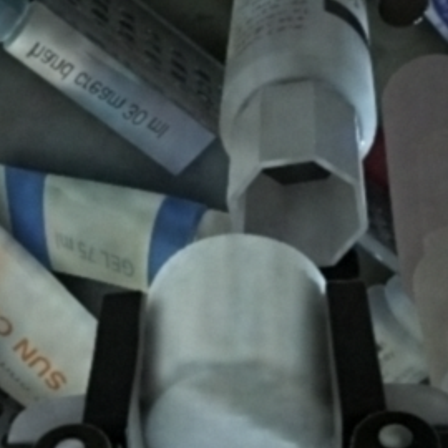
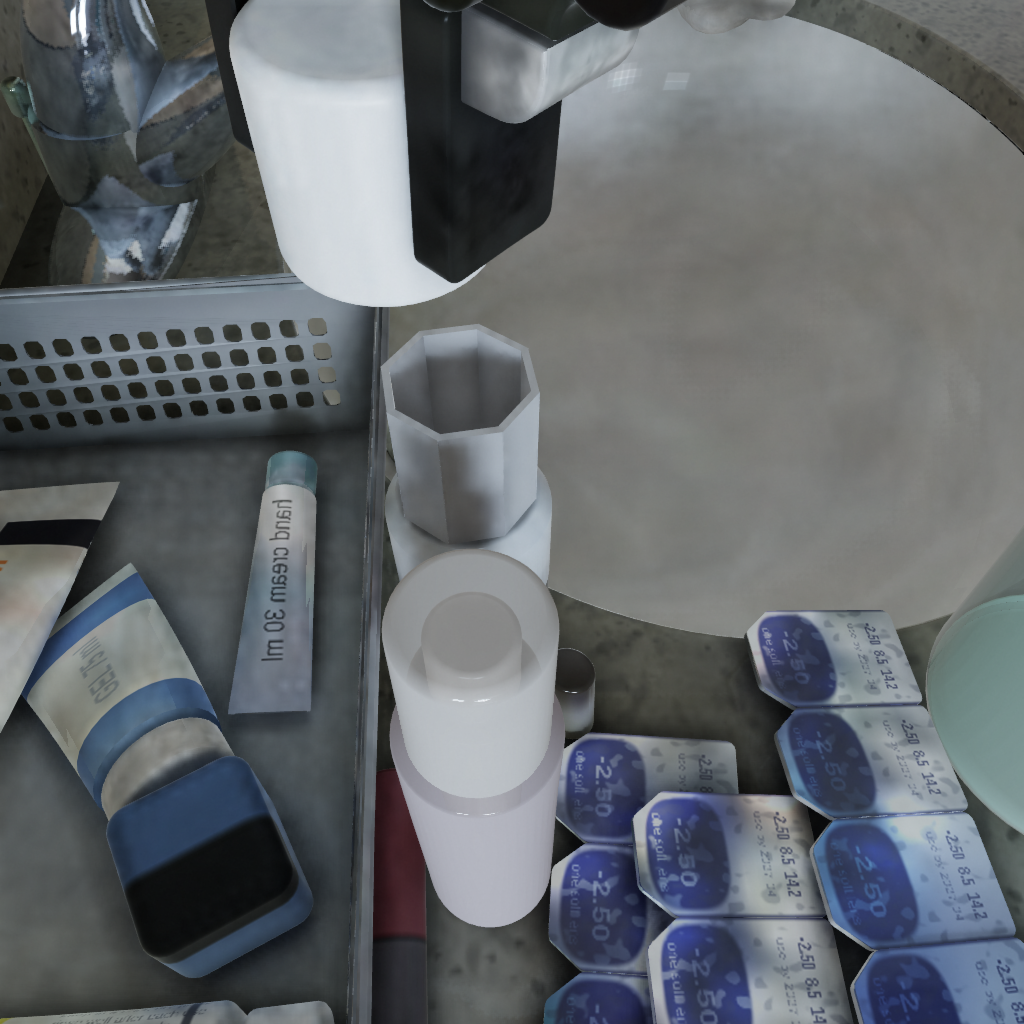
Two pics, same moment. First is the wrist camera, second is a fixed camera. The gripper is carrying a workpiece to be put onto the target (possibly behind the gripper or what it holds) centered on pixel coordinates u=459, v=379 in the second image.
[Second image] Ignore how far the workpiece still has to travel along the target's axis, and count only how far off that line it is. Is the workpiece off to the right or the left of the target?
It's off to the left.

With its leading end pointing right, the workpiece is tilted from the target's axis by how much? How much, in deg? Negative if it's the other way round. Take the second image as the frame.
0

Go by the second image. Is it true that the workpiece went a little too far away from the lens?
Yes

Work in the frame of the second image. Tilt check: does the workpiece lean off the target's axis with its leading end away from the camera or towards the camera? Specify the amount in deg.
Away, 1°

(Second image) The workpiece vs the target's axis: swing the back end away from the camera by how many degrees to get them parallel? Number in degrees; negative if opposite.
1

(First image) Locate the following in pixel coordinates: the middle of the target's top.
(297, 215)

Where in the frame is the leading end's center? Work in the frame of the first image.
(239, 304)

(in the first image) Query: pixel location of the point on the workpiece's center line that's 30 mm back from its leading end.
(235, 415)

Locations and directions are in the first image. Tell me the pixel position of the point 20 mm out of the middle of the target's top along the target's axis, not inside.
(297, 273)

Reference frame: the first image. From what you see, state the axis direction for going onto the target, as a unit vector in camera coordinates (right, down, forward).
[0.10, -0.59, 0.80]

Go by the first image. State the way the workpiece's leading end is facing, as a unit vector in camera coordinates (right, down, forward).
[0.08, -0.60, 0.79]

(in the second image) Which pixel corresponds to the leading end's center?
(391, 237)

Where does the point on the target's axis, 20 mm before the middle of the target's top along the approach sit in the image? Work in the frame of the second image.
(453, 291)

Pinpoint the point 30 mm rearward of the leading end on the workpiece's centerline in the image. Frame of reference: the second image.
(366, 50)

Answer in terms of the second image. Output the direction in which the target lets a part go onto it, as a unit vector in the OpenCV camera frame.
[0.00, 0.58, 0.82]

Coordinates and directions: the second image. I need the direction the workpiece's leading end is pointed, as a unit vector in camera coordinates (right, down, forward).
[0.00, 0.56, 0.83]

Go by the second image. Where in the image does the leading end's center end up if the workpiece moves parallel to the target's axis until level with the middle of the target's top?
(407, 356)

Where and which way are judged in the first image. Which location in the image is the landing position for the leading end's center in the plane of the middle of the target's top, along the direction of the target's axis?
(243, 226)
